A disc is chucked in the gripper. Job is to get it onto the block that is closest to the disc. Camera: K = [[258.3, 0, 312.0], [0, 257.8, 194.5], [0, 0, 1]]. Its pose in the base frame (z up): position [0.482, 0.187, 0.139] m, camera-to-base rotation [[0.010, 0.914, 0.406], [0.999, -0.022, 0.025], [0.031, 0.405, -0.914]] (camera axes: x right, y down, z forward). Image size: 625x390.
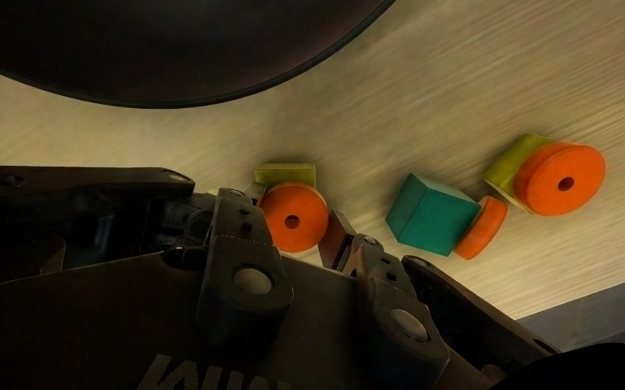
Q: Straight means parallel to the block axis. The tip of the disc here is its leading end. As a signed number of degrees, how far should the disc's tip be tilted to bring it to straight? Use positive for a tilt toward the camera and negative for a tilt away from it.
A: +5°
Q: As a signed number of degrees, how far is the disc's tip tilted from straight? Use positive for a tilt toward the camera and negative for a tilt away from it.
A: -5°
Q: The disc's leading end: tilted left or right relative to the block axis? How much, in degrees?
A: 1 degree right
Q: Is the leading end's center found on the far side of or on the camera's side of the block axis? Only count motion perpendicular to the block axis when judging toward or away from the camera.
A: Far side
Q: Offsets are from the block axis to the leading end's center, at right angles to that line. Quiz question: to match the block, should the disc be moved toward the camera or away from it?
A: Toward it
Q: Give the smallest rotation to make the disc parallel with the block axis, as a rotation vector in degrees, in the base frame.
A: [0, 5, 0]
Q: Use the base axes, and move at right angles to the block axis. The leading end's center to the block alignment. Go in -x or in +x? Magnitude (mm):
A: 8.7 mm -x
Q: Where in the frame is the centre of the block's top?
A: (286, 196)
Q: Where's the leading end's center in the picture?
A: (293, 213)
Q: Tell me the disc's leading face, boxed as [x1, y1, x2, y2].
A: [258, 180, 327, 243]
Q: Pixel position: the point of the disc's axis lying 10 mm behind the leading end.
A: (292, 221)
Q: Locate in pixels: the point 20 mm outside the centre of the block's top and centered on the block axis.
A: (283, 213)
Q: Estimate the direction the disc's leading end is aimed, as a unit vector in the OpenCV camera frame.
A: [-0.03, -0.33, 0.94]
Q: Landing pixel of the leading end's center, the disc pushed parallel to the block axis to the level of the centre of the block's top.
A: (293, 210)
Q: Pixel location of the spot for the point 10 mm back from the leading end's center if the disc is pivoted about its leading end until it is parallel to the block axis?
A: (292, 222)
